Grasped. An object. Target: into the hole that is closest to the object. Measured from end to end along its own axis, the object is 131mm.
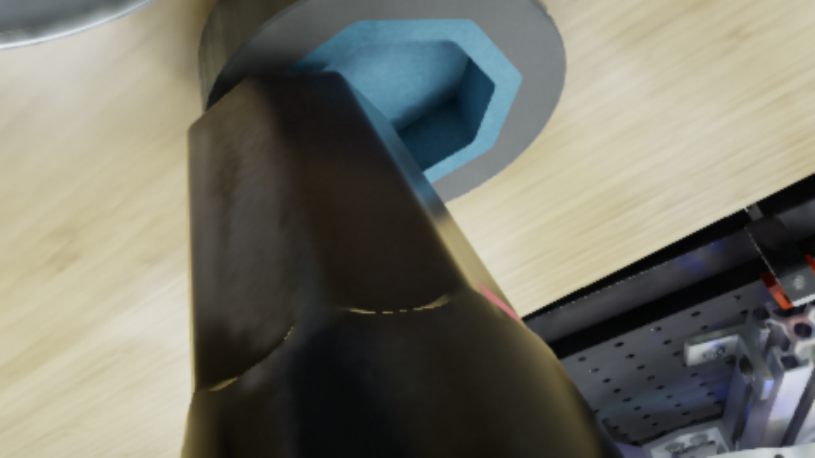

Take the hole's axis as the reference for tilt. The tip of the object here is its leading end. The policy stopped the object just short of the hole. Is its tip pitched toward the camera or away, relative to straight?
Its tip is pitched away from the camera.
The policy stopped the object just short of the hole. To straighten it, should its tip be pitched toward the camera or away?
Its tip should be pitched toward the camera.
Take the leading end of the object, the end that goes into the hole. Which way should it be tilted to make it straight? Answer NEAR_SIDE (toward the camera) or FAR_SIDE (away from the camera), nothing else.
NEAR_SIDE
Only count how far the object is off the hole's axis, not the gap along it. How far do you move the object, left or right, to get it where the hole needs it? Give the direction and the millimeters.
27.5 mm right
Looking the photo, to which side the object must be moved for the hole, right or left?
Right
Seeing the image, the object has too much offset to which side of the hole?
The left
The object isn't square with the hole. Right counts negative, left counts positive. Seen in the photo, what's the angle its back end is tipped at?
-6°
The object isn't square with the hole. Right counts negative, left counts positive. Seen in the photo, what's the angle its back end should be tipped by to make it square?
6°
